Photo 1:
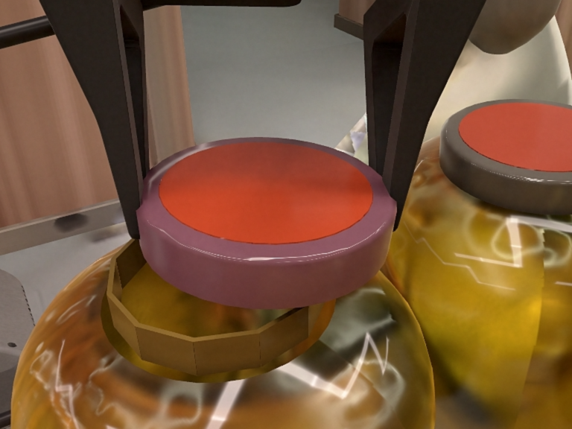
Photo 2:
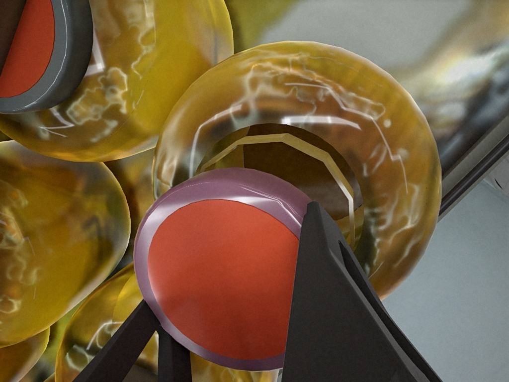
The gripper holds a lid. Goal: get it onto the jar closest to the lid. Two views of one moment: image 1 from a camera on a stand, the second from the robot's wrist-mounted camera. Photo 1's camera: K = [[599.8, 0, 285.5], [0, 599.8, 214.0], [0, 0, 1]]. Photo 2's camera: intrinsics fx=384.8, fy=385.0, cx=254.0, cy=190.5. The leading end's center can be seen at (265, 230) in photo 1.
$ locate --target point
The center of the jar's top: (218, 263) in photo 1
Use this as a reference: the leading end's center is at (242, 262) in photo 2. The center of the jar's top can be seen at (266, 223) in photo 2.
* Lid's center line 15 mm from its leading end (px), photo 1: (266, 185)
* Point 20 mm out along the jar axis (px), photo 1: (212, 203)
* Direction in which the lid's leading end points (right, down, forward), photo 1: [-0.04, 0.86, 0.51]
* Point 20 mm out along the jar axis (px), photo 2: (252, 244)
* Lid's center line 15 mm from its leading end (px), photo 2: (228, 284)
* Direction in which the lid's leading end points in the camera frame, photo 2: [0.28, -0.31, 0.91]
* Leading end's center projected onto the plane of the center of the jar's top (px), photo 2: (246, 257)
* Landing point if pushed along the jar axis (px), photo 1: (265, 243)
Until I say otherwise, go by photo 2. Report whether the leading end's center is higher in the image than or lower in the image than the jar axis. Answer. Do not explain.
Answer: Lower
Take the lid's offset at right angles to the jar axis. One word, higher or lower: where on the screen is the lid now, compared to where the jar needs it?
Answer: lower
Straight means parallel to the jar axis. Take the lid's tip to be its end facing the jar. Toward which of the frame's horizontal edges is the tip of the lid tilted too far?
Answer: Toward the top edge
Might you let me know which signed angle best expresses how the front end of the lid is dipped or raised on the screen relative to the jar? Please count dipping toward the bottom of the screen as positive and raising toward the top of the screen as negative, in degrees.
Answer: -3°
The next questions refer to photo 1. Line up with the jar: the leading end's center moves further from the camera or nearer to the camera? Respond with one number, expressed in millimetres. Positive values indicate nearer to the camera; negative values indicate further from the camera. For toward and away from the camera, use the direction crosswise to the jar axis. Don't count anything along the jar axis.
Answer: +8.0
